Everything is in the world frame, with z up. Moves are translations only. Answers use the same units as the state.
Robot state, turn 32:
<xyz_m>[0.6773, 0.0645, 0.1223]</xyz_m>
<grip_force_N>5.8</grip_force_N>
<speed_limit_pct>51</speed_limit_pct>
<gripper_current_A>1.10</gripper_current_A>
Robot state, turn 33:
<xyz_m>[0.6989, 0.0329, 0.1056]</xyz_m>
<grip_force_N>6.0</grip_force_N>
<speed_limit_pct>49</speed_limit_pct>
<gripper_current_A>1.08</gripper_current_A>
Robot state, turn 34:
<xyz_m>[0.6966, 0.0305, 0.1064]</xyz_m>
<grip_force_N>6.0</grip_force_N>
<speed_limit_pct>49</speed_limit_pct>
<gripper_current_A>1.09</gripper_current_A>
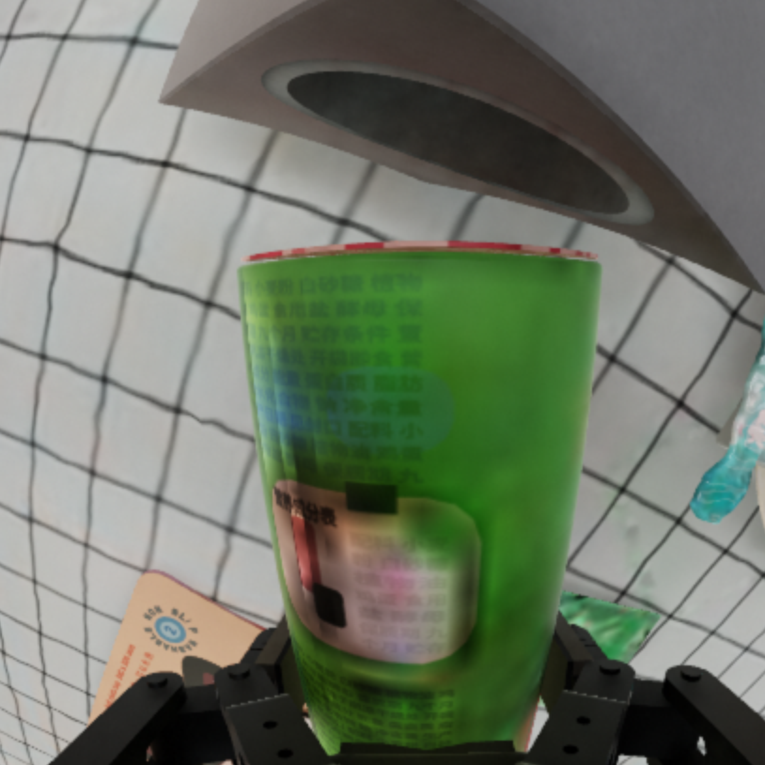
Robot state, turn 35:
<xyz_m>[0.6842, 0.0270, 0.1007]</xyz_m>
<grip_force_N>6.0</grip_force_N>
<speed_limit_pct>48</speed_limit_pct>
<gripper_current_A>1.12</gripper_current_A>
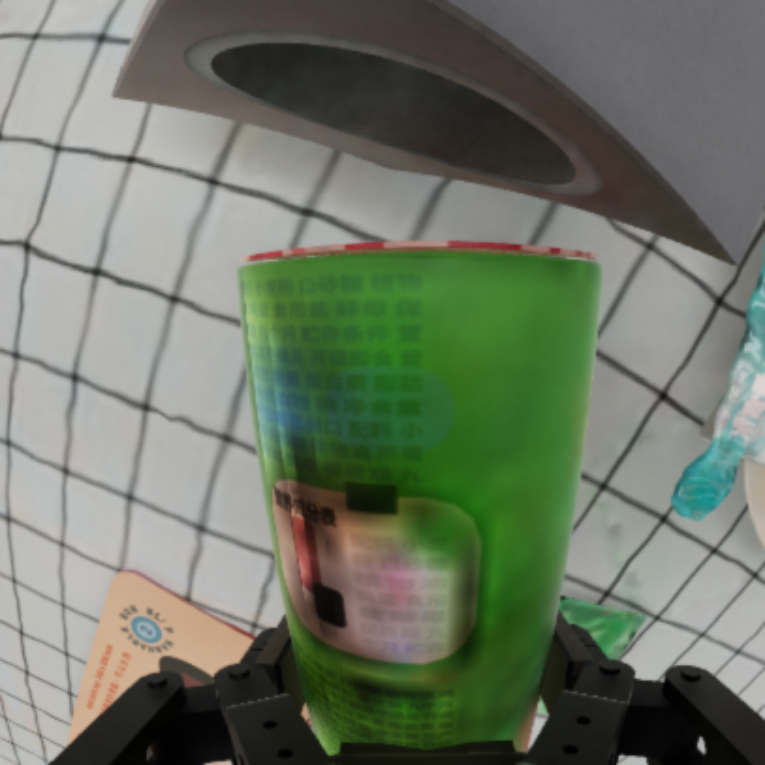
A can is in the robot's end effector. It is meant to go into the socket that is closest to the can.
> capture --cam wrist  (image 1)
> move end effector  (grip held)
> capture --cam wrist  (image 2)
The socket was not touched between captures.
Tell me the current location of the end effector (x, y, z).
[0.6842, 0.0270, 0.1007]
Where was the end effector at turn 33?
[0.6989, 0.0329, 0.1056]
